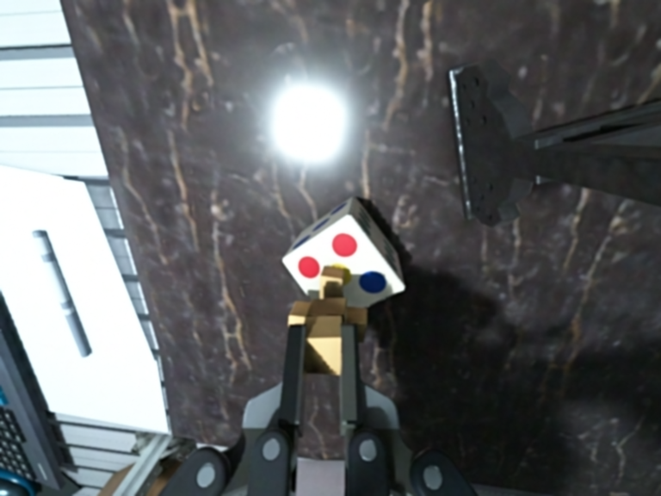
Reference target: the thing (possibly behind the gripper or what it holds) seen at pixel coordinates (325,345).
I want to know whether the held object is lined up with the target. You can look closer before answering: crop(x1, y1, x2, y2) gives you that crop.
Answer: crop(230, 260, 390, 420)
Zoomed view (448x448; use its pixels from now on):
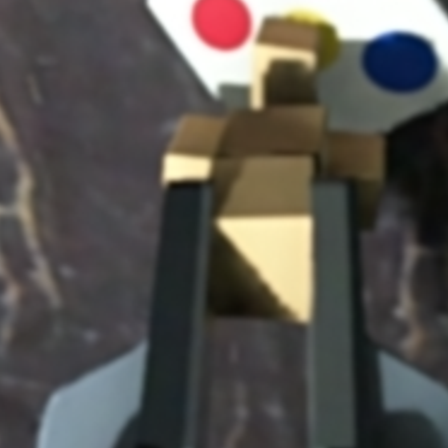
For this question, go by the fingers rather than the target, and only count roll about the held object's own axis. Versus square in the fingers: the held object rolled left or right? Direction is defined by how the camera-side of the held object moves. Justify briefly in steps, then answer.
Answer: Across its leading end, its midline runs from (208, 207) to (315, 204)
Square in the fingers, that would run from (208, 204) to (315, 206)
So it's rolled about 3° left
Final answer: Left
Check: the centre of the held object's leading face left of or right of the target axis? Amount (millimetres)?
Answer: Left, 2.0 mm
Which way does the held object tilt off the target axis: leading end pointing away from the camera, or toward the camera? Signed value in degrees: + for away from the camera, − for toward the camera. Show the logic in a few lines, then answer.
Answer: Leading end at (262, 205)
10 mm back along its center line: (259, 250)
If it were straight, that would be at (252, 247)
The difference has a component of 1.4 px away from the camera
At about 5.19 px/mm, that's 1.4 / 5.19 = 0.3 mm
Its back end leans asin(0.3 / 10) = 2° that way, so its leading end points toward the camera
Final answer: -2
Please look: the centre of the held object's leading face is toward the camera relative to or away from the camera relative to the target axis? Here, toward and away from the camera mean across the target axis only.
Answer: Toward
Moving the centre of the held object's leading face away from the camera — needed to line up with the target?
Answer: Yes
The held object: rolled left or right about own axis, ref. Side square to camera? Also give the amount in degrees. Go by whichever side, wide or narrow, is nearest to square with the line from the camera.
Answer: Left, 5 degrees
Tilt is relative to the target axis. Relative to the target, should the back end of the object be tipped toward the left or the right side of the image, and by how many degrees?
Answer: Toward the left side, 7 degrees
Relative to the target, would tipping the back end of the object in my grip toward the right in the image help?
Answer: No
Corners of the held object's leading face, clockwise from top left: (203, 156), (314, 153), (317, 251), (213, 253)
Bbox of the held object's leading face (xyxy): [203, 153, 317, 253]
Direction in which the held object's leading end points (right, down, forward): [0.01, -0.41, 0.91]
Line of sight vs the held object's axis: 41 degrees
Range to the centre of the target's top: 14.5 cm
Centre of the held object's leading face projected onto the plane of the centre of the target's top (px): (264, 196)
